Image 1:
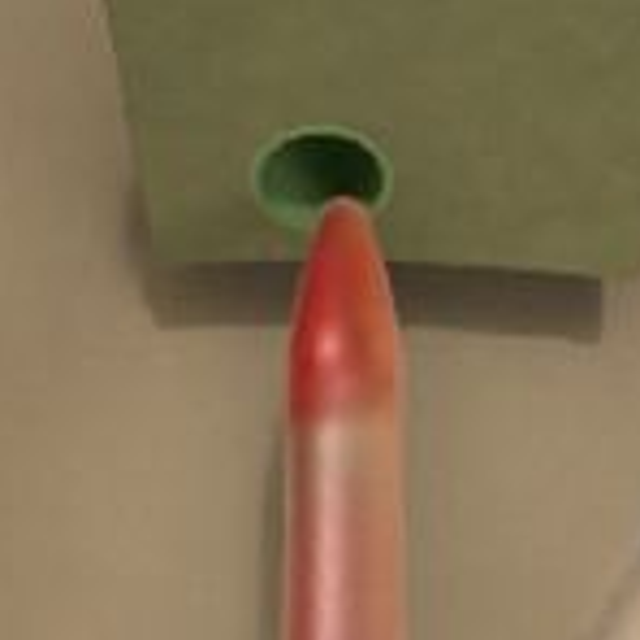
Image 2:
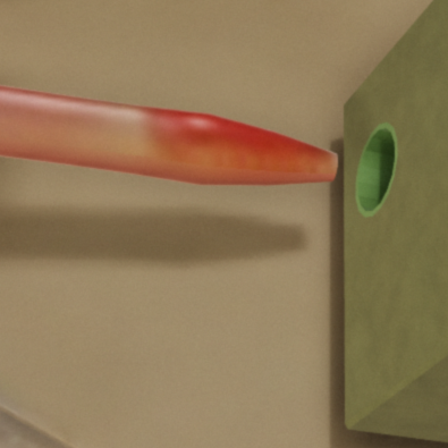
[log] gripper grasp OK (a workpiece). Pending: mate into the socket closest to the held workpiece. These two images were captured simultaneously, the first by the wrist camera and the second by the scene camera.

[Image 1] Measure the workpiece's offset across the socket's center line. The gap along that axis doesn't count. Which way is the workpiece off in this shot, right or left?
It's off to the right.
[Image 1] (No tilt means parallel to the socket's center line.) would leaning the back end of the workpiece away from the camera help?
no
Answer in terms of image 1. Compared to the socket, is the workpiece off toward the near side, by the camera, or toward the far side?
Toward the near side, 1.8 mm.
